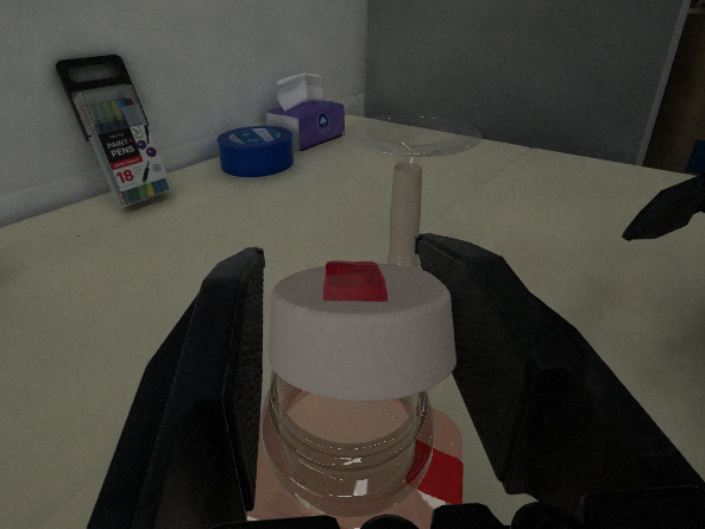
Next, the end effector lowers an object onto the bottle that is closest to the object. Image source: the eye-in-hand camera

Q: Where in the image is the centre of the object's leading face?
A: (361, 349)

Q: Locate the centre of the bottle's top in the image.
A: (346, 374)

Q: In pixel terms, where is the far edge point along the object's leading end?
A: (361, 314)

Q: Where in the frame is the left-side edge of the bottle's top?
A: (270, 371)

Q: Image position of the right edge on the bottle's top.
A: (425, 377)

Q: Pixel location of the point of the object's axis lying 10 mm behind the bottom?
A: (359, 304)

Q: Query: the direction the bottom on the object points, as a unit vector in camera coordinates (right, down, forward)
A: [0.04, 1.00, 0.07]

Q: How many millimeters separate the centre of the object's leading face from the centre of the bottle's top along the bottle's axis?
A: 8 mm

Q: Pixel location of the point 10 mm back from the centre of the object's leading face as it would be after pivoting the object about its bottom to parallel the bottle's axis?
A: (361, 312)

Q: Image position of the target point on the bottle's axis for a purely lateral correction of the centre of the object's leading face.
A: (346, 346)

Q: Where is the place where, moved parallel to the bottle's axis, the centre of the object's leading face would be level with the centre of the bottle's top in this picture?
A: (361, 377)

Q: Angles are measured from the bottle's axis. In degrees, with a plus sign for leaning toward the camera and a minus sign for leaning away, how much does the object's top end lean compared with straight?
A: -20°

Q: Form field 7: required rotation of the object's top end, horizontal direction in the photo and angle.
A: Right, 2°

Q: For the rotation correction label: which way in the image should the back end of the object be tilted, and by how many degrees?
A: Right, 2°

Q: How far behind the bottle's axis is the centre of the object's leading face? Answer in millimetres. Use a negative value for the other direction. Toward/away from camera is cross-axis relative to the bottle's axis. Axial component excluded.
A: -1

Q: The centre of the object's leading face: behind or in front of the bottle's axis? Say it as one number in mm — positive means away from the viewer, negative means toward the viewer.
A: -1
